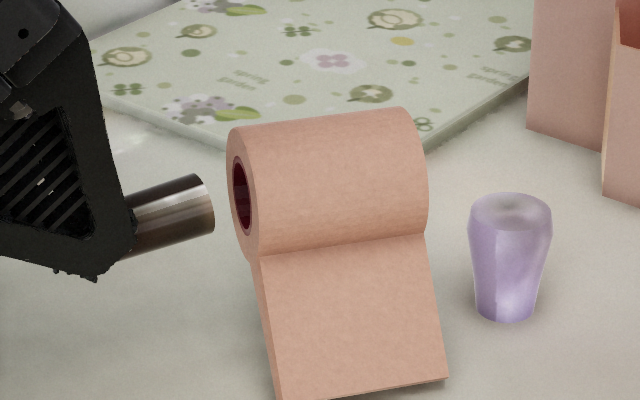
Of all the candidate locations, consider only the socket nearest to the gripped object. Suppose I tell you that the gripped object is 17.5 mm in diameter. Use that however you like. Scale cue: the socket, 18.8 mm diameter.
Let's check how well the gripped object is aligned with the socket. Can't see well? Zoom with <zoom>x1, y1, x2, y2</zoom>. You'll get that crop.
<zoom>110, 130, 270, 290</zoom>
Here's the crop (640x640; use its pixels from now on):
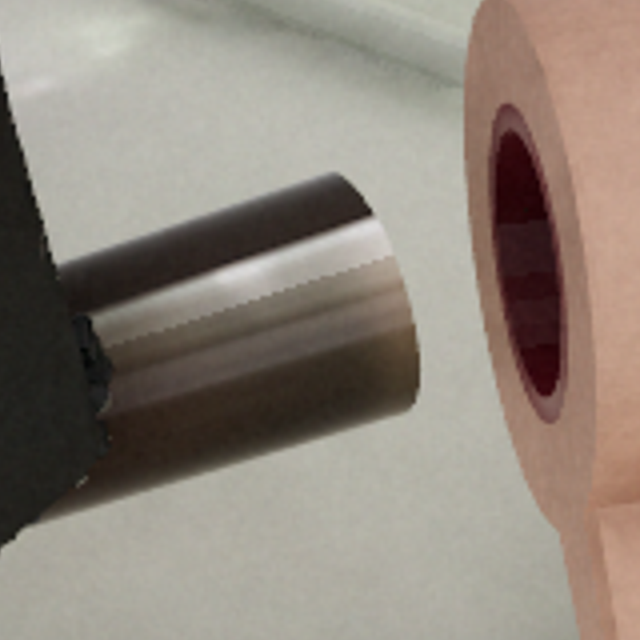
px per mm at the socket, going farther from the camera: 2.9
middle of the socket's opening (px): (527, 263)
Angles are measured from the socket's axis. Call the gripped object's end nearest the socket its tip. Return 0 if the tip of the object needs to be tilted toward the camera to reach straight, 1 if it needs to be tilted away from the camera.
0
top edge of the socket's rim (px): (509, 128)
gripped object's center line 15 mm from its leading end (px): (165, 357)
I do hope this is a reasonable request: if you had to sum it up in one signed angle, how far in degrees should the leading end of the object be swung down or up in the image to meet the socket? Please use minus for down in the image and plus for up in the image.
-9°
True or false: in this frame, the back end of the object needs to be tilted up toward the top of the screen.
True
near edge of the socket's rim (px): (555, 259)
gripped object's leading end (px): (365, 293)
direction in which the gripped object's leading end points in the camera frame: [0.88, -0.29, 0.38]
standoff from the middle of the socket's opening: 12 mm
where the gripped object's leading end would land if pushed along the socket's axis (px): (529, 270)
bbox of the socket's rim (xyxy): [495, 129, 561, 398]
